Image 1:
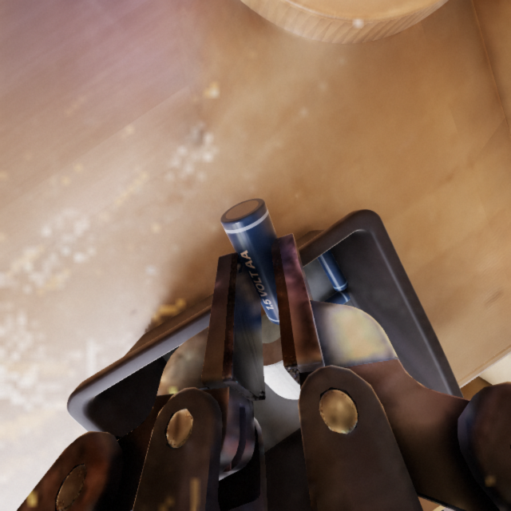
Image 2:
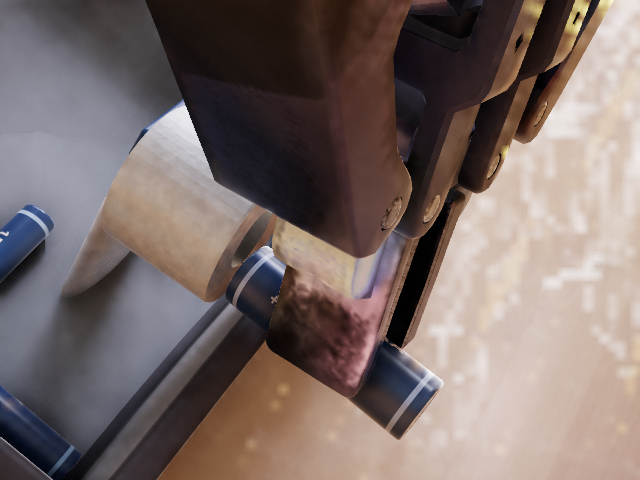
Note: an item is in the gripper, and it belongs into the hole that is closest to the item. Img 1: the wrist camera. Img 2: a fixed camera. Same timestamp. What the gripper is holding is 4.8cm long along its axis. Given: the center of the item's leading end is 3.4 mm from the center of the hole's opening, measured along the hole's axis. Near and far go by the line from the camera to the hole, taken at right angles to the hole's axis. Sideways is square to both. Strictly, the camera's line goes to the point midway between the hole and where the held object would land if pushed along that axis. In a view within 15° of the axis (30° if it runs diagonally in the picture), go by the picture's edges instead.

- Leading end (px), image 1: [284, 311]
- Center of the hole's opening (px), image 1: [270, 325]
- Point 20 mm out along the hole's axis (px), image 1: [246, 295]
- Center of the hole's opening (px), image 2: [251, 239]
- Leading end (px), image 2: [243, 270]
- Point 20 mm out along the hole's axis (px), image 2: [326, 289]
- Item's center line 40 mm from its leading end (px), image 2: [390, 387]
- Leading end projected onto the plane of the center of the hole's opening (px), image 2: [230, 261]
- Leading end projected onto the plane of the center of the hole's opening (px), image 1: [287, 316]
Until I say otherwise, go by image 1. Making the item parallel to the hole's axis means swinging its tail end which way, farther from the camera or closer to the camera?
Farther
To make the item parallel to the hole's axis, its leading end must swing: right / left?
Right
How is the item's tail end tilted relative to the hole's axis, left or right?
Right
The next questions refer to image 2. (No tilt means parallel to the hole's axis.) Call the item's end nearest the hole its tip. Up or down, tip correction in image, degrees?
Down 4°
